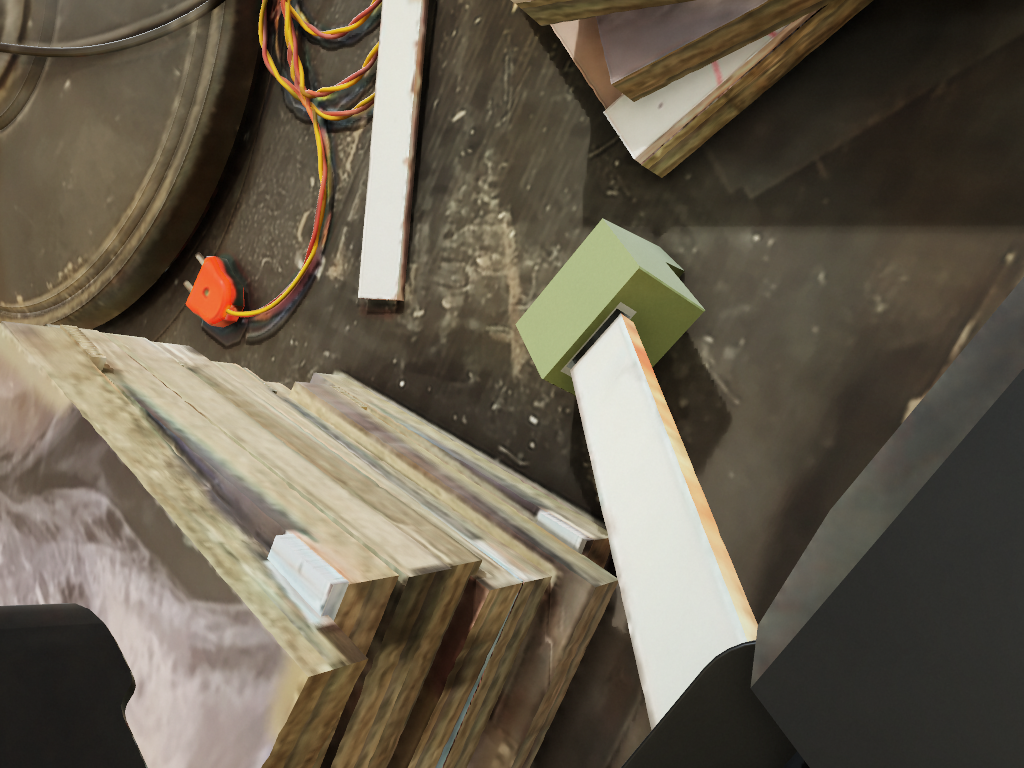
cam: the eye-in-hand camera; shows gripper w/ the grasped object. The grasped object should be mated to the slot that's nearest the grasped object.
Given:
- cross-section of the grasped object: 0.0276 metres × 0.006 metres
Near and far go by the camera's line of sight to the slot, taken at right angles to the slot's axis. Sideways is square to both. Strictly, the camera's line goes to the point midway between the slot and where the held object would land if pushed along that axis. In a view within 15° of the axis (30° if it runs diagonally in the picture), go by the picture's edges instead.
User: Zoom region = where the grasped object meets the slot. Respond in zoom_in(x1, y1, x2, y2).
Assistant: zoom_in(450, 200, 820, 570)
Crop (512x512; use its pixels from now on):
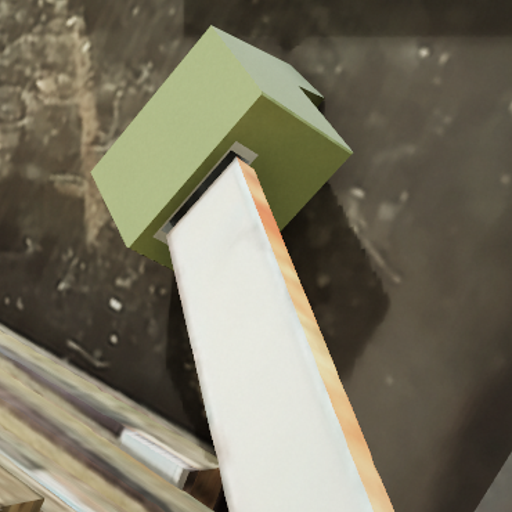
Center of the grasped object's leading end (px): [209, 202]
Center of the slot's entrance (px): [204, 196]
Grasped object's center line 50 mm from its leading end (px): [241, 305]
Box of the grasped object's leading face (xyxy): [166, 156, 254, 247]
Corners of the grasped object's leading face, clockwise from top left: [236, 156], [254, 169], [183, 247], [166, 235]
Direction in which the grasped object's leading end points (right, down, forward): [-0.05, -0.49, 0.87]
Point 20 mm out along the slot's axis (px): [231, 240]
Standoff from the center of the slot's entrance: 10 mm
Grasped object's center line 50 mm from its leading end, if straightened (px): [286, 328]
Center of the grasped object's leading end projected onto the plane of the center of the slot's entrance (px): [196, 181]

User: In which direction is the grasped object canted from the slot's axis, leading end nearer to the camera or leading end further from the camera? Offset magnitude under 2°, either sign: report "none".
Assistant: Further

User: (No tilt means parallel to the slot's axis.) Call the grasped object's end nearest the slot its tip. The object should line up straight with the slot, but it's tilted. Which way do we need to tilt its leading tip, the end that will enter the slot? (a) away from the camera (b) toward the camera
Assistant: b

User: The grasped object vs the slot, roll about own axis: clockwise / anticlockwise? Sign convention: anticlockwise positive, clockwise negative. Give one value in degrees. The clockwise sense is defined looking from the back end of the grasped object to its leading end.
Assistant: 0.0

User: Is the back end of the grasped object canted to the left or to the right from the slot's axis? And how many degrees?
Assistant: Left, 6.5°

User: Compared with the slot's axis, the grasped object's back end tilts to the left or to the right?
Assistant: Left

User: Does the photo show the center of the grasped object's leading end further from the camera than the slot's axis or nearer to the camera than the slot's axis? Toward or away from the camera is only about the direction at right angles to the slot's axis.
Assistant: Nearer

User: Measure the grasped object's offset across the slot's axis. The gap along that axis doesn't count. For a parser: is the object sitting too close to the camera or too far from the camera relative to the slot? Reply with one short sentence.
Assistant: It is too close to the camera.
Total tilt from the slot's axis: 15.0°
